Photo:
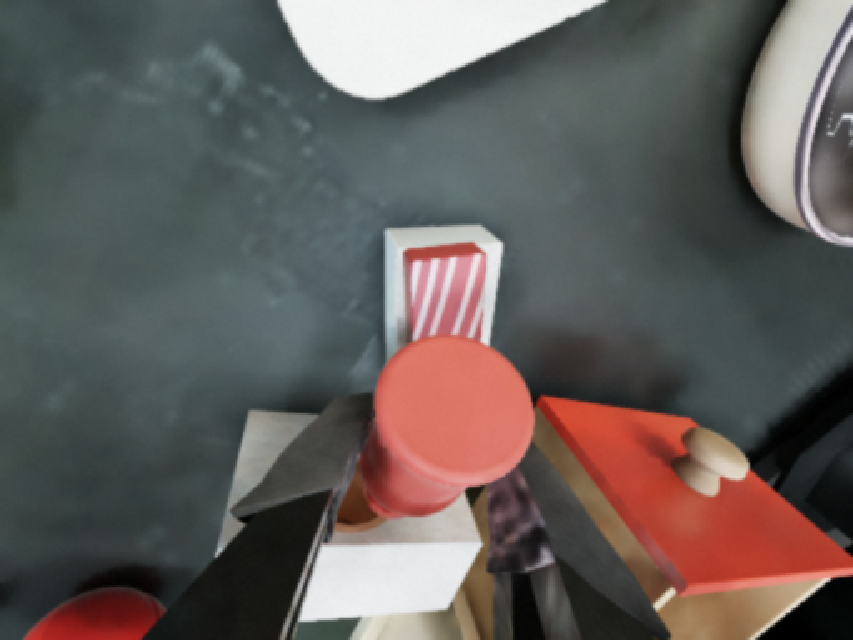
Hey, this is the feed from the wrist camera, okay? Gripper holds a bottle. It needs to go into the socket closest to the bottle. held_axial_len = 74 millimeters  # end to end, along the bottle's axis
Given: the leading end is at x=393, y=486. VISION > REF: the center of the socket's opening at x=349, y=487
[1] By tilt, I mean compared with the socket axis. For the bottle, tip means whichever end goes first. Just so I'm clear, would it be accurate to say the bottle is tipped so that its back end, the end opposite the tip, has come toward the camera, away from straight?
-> Yes
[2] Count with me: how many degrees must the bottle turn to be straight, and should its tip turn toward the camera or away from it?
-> 28 degrees, toward the camera.
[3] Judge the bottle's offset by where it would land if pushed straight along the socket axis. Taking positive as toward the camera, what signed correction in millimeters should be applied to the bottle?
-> -6.3 mm
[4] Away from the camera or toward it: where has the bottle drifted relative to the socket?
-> Toward it
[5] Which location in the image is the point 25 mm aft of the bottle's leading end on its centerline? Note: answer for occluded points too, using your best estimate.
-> x=408, y=466
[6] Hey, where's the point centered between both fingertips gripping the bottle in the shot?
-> x=433, y=407
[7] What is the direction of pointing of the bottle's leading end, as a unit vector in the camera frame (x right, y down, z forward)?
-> [-0.24, 0.55, 0.80]
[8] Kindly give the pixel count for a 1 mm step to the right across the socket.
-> 2.8
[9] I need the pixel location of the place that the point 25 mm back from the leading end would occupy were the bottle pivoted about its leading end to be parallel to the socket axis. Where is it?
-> x=413, y=431
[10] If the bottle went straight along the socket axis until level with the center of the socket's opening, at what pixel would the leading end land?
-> x=383, y=514
